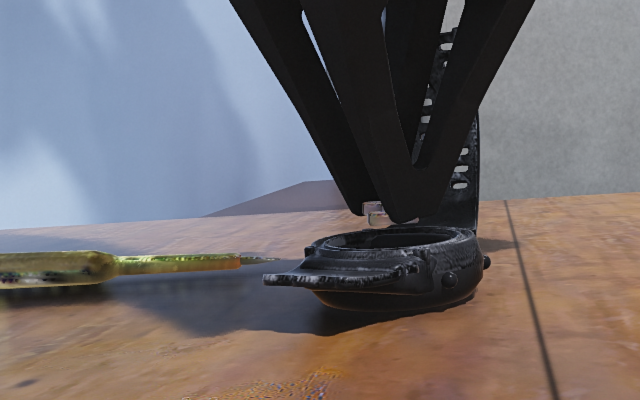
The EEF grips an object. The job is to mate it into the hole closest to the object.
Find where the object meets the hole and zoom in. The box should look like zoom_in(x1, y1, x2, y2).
zoom_in(290, 90, 550, 350)
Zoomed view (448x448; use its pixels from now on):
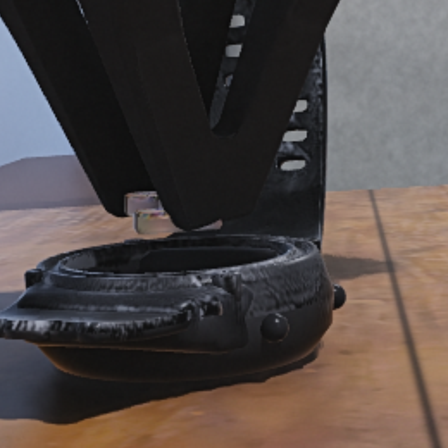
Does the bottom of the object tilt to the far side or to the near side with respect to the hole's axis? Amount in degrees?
Far side, 8 deg
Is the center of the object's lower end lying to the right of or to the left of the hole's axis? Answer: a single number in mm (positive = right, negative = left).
-0.8
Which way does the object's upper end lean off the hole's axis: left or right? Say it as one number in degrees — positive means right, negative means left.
+4
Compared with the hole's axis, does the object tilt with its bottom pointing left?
Yes
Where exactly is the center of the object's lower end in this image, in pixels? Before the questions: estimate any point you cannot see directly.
(167, 221)
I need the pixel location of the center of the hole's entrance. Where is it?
(175, 255)
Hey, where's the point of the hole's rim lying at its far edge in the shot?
(174, 240)
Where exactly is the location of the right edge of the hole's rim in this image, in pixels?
(289, 247)
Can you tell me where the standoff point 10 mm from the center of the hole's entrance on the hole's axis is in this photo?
(171, 193)
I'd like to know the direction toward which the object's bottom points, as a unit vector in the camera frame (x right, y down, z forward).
[0.01, 0.97, 0.24]
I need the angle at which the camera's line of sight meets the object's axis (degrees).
75 deg
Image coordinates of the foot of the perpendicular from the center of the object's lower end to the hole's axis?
(173, 222)
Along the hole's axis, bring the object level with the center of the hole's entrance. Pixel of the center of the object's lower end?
(170, 254)
